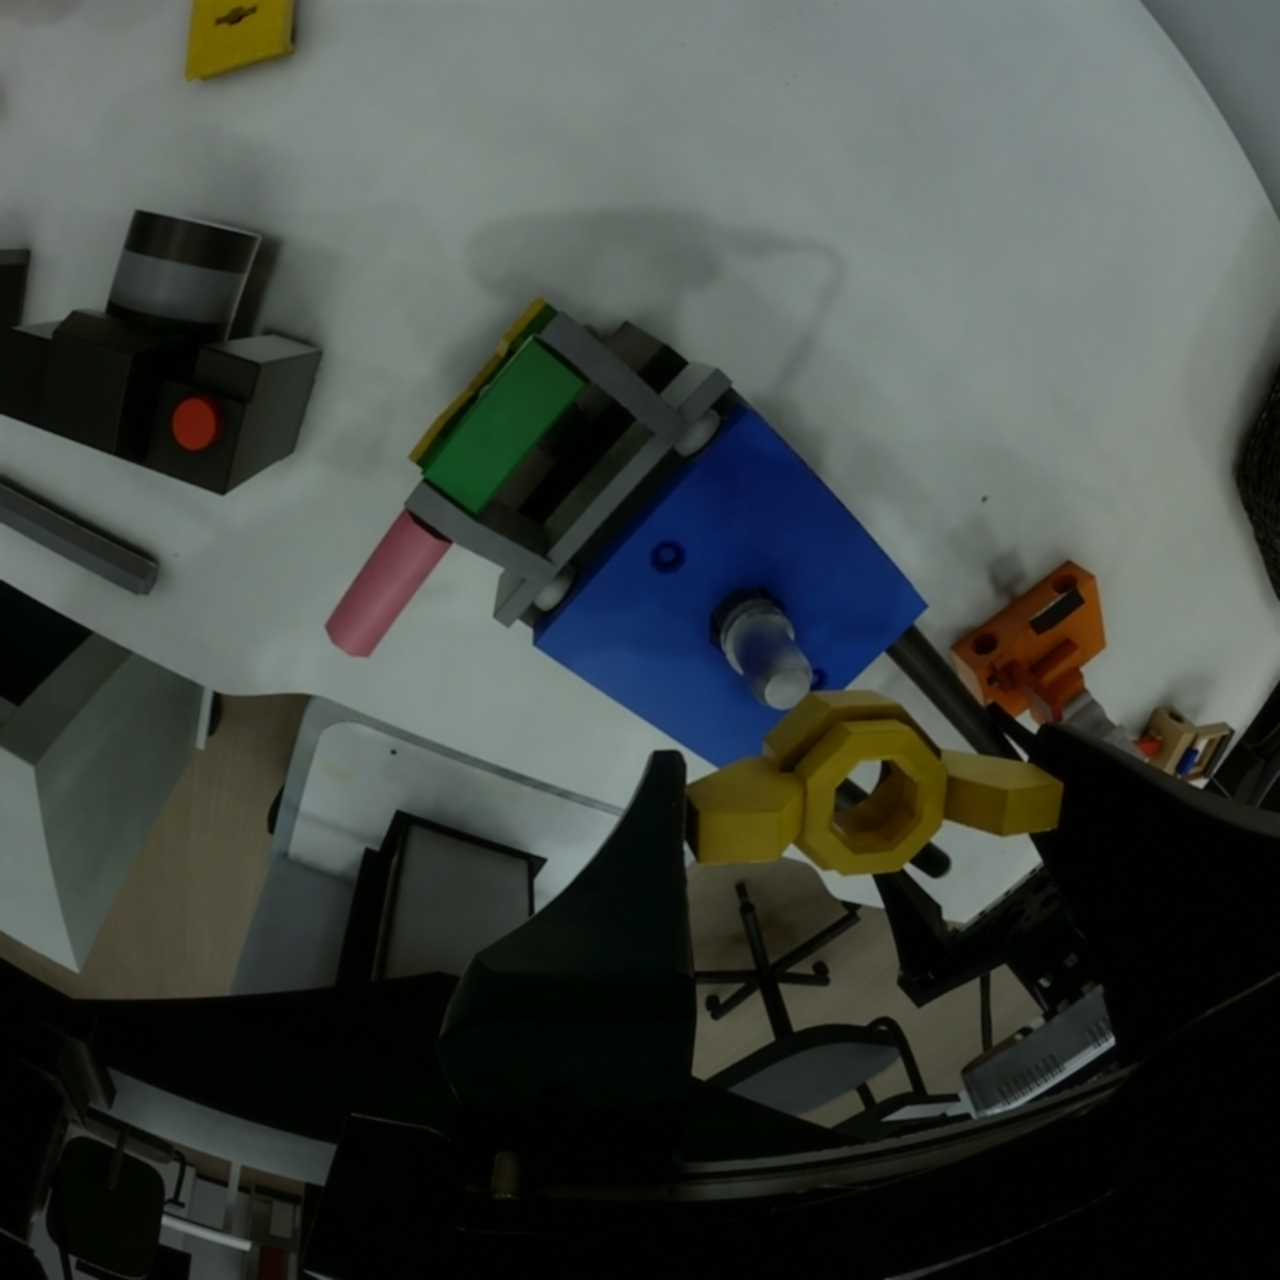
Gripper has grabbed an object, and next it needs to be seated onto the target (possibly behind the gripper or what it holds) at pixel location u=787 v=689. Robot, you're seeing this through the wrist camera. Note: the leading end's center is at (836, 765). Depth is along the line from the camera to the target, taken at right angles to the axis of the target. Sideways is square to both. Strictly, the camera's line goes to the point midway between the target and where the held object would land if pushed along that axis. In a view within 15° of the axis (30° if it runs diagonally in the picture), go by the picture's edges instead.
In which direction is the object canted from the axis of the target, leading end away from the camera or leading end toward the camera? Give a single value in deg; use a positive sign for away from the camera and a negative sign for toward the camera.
+25
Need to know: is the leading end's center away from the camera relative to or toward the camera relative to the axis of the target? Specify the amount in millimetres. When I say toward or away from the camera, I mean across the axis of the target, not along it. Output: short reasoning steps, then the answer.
Leading end at (836, 765), target at (787, 689)
Gap along the axis ≈ 25.6 mm
Pushed straight on, it lands at (798, 701)
Its miss has a component of 15.3 px away from the camera
Scale that way ≈ 3.04 px/mm
Offset = 15.3 / 3.04 = 5.0 mm
So: Away, 5.0 mm
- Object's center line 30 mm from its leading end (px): (884, 811)
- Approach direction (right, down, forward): [-0.14, -0.48, 0.87]
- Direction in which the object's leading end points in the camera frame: [0.00, -0.08, 1.00]
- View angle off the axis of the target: 39°
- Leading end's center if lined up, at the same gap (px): (825, 753)
